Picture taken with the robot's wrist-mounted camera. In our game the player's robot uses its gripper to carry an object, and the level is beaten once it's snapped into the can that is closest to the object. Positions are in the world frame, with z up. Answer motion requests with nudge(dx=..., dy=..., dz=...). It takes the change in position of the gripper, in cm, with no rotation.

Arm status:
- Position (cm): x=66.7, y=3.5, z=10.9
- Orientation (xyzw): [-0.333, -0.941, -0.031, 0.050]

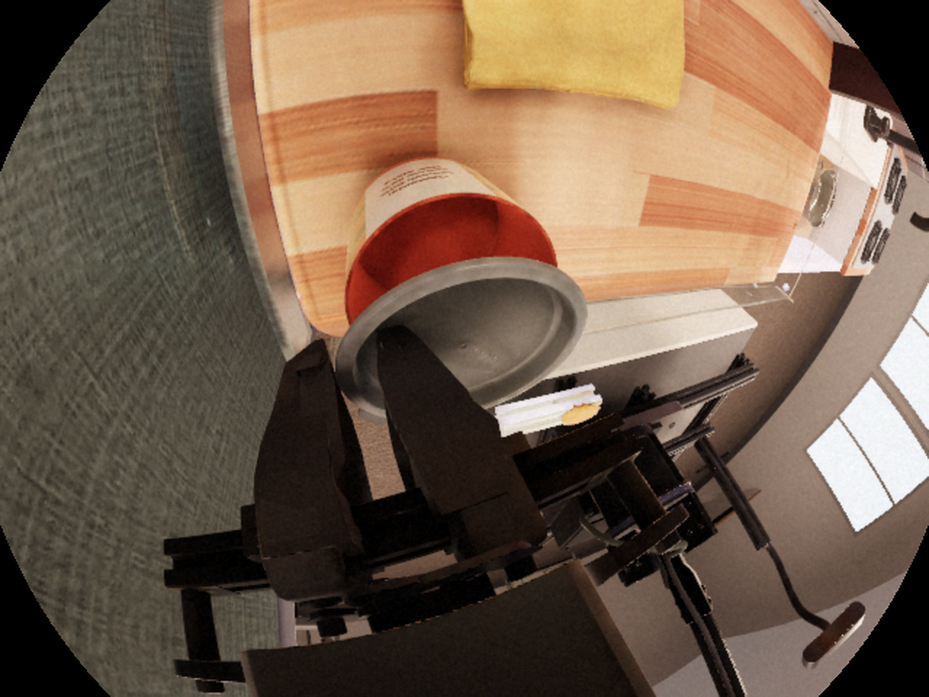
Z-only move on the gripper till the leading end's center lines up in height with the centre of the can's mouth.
nudge(dx=0.0, dy=0.0, dz=-1.3)
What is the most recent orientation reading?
[-0.333, -0.941, -0.031, 0.050]
